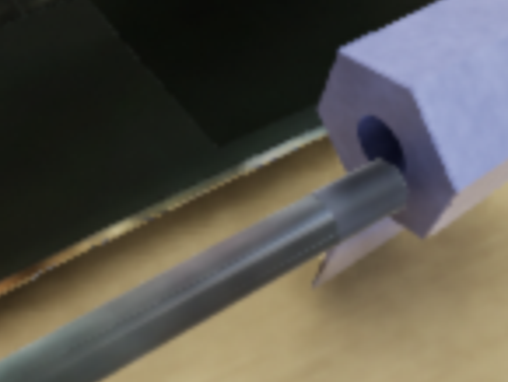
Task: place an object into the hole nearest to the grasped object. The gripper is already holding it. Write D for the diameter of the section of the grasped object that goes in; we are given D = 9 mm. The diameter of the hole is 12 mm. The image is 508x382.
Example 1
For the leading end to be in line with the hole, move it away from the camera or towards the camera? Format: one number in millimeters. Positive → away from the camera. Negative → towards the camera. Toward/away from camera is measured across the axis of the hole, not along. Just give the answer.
1.5
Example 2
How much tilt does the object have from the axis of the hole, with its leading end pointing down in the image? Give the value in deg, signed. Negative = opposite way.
2.9
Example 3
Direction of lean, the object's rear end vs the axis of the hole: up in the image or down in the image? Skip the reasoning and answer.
Up
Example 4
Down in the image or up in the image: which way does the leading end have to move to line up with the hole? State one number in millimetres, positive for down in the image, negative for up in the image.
-5.8
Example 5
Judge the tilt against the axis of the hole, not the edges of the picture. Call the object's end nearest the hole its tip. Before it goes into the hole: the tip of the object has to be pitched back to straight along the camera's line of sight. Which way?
Toward the lens
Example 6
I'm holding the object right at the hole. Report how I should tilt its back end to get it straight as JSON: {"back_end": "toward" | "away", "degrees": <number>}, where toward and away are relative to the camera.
{"back_end": "away", "degrees": 4.7}
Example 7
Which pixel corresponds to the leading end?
(392, 182)
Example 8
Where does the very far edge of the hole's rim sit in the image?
(366, 157)
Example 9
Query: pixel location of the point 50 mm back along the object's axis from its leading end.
(125, 329)
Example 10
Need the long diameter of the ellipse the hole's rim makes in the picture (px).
73 px
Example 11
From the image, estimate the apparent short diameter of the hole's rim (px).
36 px
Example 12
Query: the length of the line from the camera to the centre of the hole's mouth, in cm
14.4 cm
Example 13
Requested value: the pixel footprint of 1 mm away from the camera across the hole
3.0
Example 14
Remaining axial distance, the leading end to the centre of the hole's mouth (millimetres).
2.4 mm
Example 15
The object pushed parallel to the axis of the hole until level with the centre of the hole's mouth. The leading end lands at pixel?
(403, 175)
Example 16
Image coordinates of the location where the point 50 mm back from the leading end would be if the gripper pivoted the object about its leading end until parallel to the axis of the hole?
(130, 348)
